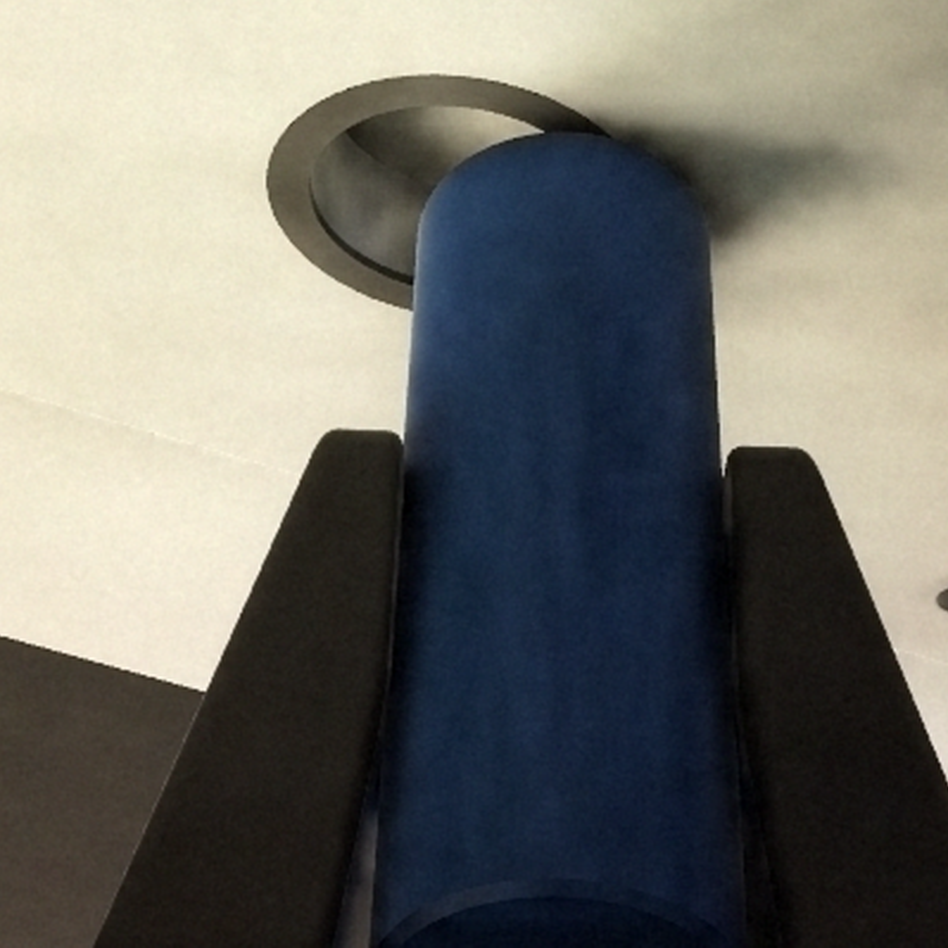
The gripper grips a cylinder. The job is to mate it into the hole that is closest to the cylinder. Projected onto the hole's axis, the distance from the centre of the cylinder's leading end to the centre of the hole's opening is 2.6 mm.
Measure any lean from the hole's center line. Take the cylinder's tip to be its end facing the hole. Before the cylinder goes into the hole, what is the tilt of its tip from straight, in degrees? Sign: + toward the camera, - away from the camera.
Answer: -10.2°
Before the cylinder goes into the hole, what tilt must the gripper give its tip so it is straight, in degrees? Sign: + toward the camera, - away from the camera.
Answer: +10.2°
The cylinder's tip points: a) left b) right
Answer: a
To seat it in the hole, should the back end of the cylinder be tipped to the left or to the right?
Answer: left
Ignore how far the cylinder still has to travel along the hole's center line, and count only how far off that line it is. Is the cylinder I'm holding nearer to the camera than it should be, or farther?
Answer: It's nearer than it should be.
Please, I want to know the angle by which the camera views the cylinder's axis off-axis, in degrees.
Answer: 41.8°
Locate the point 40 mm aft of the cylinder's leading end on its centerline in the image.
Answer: [558, 826]
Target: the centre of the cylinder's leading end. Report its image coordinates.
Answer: [563, 238]
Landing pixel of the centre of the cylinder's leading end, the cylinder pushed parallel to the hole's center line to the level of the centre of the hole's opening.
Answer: [566, 202]
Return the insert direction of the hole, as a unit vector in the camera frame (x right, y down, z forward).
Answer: [0.12, -0.77, 0.63]
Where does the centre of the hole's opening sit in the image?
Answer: [456, 204]
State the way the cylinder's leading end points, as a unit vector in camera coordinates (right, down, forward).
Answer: [0.05, -0.65, 0.76]
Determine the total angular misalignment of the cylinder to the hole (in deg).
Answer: 10.8°
